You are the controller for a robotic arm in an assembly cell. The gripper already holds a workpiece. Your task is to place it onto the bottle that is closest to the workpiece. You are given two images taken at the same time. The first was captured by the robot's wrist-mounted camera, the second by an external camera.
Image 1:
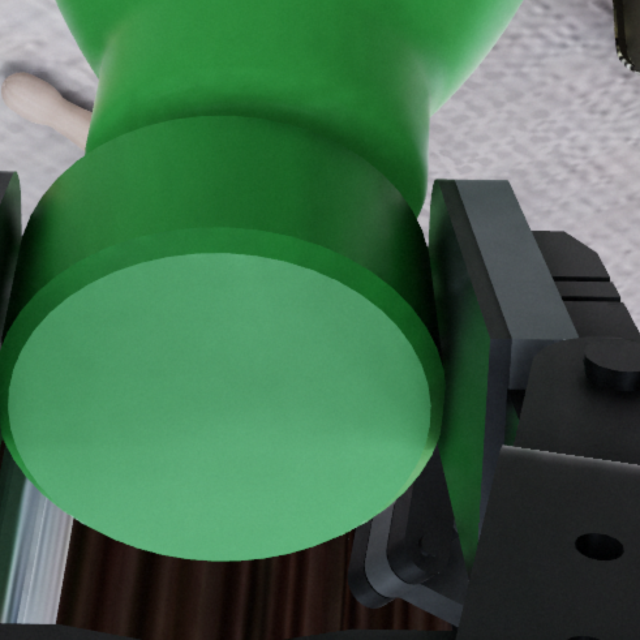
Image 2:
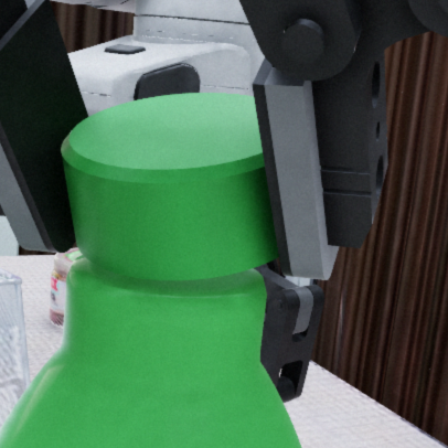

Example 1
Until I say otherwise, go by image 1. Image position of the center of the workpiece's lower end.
(224, 285)
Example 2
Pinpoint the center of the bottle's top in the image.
(252, 196)
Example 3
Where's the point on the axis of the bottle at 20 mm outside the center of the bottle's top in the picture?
(232, 376)
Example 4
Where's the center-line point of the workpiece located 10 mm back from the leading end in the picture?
(221, 357)
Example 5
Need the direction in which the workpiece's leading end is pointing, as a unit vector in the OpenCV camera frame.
[0.01, -0.52, 0.85]
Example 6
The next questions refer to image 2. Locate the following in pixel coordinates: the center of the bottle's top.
(169, 270)
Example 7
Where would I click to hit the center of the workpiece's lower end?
(193, 223)
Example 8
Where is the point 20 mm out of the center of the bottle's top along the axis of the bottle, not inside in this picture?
(179, 153)
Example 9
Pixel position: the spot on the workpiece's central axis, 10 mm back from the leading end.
(188, 169)
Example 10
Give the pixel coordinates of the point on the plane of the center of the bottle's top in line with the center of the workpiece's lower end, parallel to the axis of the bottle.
(189, 267)
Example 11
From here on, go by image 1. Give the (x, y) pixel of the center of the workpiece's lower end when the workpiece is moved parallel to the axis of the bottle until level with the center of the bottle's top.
(232, 219)
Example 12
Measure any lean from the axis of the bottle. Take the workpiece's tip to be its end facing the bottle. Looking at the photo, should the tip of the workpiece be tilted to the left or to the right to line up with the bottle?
To the right.
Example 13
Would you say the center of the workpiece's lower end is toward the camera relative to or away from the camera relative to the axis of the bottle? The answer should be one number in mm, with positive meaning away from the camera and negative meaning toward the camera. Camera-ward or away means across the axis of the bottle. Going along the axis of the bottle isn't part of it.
4.2
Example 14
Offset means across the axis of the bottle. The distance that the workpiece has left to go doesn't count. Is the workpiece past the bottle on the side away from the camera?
Yes
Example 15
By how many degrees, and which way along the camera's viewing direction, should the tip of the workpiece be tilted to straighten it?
16° toward the camera
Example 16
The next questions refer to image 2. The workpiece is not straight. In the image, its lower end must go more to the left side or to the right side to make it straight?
left
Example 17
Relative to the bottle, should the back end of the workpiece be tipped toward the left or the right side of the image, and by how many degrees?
Toward the right side, 10 degrees
